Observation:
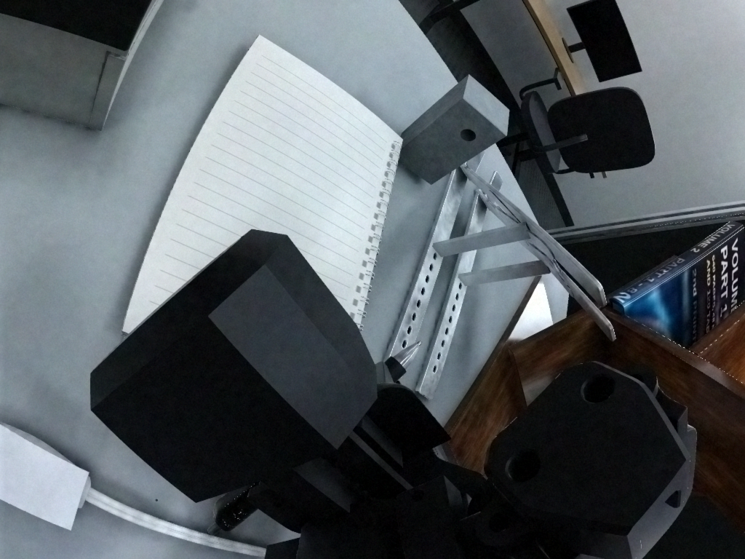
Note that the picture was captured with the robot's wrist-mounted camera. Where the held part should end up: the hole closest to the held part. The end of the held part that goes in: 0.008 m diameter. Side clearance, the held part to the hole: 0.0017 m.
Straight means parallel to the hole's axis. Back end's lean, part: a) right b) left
b
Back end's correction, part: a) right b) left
a
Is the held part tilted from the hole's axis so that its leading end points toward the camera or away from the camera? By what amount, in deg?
toward, 1°
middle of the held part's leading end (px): (421, 340)
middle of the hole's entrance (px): (468, 135)
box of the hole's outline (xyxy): [460, 129, 475, 141]
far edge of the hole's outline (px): (466, 140)
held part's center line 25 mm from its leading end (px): (386, 375)
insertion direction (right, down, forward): [0.30, -0.86, 0.41]
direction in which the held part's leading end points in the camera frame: [0.71, -0.64, 0.28]
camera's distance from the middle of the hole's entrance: 27.7 cm
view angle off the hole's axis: 40°
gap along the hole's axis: 154.0 mm
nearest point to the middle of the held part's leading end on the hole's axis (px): (417, 339)
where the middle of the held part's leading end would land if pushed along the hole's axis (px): (471, 136)
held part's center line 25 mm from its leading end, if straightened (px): (408, 388)
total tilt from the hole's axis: 28°
